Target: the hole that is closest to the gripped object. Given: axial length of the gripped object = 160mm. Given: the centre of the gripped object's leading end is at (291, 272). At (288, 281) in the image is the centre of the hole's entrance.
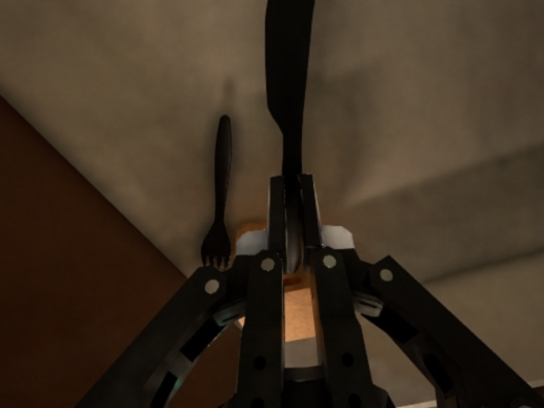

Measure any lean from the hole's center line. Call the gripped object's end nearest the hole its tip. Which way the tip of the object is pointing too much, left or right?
It points too much to the left.

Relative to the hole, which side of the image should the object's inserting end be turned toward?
Right

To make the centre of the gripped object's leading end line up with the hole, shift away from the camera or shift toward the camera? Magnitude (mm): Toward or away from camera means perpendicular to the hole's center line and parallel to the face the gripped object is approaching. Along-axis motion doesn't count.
Toward, 2.8 mm

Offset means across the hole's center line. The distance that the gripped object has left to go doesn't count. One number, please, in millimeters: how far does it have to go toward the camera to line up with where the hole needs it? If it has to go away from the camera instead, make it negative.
+2.8 mm
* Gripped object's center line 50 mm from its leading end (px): (290, 209)
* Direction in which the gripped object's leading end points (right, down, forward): [0.00, 0.83, 0.56]
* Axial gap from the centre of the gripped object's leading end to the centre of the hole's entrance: 3.6 mm
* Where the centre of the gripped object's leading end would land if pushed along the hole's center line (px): (292, 275)
